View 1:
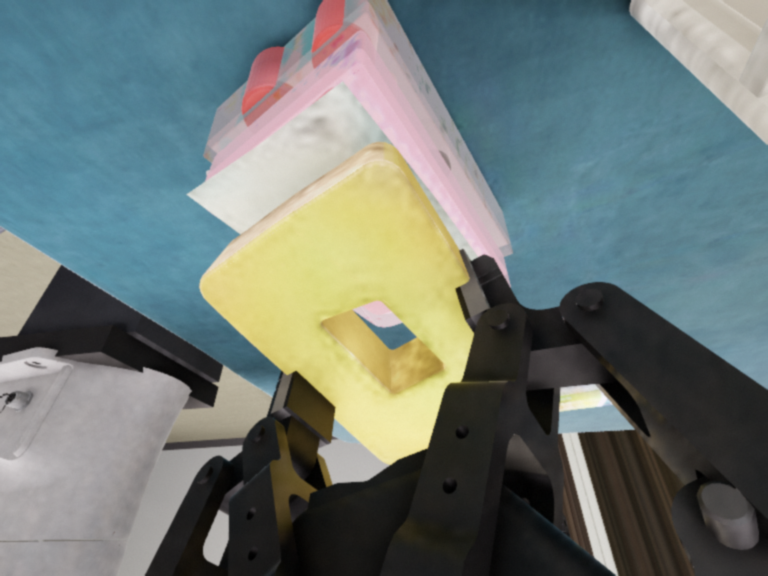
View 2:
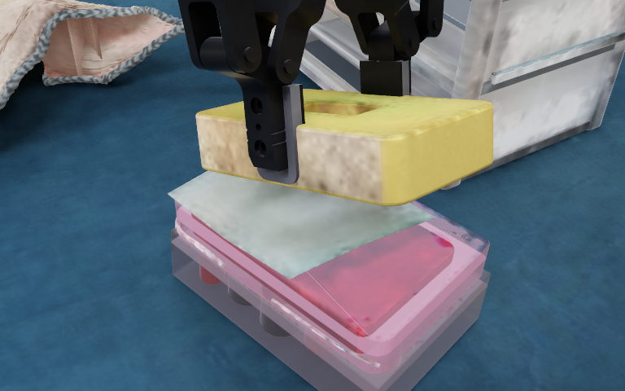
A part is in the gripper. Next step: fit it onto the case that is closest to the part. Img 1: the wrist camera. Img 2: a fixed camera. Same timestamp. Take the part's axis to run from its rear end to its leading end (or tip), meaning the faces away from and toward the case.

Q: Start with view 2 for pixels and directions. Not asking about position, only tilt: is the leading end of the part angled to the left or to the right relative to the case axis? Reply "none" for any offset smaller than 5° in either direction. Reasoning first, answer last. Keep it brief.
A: Leading end at (340, 165)
20 mm back along its center line: (337, 119)
If it were straight, that would be at (343, 126)
The difference has a component of 6.2 px to the left
At about 2.45 px/mm, that's 6.2 / 2.45 = 2.5 mm
Its rear end leans asin(2.5 / 20) = 7° that way, so its leading end points to the right
=> right

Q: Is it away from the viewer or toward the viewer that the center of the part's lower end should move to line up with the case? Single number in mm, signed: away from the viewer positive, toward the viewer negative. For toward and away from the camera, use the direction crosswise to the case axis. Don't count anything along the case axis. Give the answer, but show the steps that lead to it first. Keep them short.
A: View 2: leading end at (340, 165), case at (323, 217)
View 1: leading end at (388, 311), case at (373, 250)
Let g be the gap along the axis, d the offset away from view 2's camera, and s the offset to the right in view 2
s ≈ 6.0 mm
In view 2 it looks 22.1 mm out along the axis: 0.74 g + 0.67 d - 0.01 s = 22.1
In view 1 it looks 23.3 mm out along the axis: 0.77 g - 0.61 d + 0.18 s = 23.3
Solving: g = 29.4 mm, d = 0.6 mm
=> -0.6

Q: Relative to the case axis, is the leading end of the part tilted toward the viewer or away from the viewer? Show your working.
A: If it were straight, the part would be seen about 52° from end-on
It's seen about 75° from end-on
Its rear end leans 75 - 52 = 23° away from the viewer, so its leading end points toward the viewer
=> toward
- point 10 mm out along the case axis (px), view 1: (373, 269)
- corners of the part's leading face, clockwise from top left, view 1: (216, 248), (387, 128), (527, 362), (389, 421)
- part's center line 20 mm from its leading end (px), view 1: (389, 346)
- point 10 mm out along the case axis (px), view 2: (324, 200)
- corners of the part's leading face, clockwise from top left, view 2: (193, 169), (303, 136), (500, 162), (397, 210)
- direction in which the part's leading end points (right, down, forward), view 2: [0.07, 0.95, 0.29]
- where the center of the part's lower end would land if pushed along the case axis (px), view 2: (336, 217)
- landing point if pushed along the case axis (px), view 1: (387, 252)
